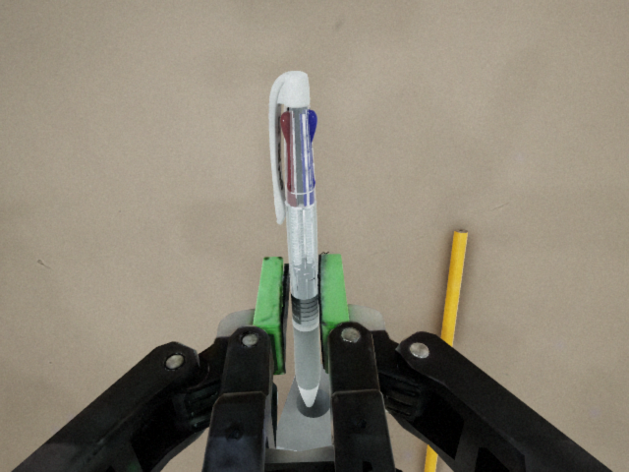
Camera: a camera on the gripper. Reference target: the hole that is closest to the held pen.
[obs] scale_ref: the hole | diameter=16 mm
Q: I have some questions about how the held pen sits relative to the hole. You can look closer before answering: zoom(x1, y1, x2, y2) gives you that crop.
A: zoom(260, 340, 360, 440)
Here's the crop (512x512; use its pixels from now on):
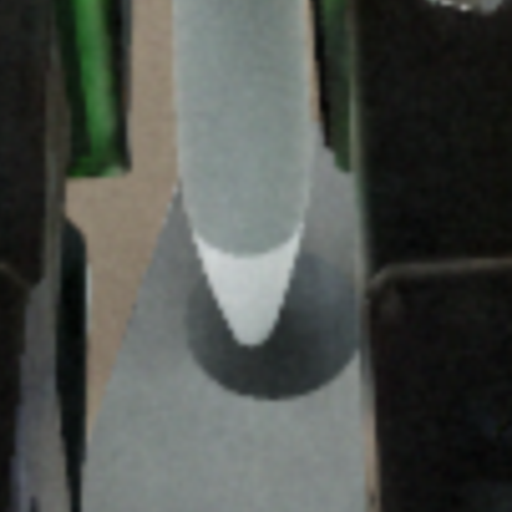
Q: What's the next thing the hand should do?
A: Move the held pen 2 mm right and 2 mm to the far side. Then guide it straight in.
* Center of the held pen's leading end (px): [251, 330]
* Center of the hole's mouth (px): [273, 320]
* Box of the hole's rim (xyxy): [184, 246, 361, 399]
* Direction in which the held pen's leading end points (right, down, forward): [0.02, 0.85, 0.52]
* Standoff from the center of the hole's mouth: 1 mm
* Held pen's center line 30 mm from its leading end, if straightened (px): [247, 93]
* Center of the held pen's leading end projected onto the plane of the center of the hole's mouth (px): [251, 337]
